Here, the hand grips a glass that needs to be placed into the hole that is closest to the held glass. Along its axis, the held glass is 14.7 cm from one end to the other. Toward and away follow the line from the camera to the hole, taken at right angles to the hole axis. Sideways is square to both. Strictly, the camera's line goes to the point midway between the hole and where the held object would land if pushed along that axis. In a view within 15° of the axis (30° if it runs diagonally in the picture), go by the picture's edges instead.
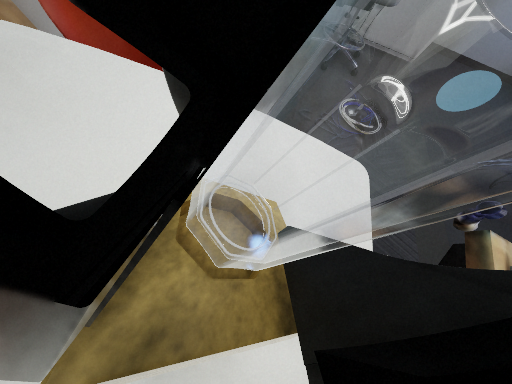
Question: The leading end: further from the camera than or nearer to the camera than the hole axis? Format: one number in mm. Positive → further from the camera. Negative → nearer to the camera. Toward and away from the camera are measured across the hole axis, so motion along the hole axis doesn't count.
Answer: -0.6
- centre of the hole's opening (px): (229, 228)
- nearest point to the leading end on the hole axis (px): (237, 218)

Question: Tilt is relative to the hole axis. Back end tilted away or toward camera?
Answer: toward

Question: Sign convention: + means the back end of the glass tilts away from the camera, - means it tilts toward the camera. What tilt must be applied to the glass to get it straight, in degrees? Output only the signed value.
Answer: +5

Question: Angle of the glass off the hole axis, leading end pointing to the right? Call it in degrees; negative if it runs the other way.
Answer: -11
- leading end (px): (236, 218)
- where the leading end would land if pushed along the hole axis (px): (228, 228)
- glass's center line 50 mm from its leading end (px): (291, 175)
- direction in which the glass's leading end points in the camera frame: [-0.64, 0.53, 0.55]
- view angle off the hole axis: 45°
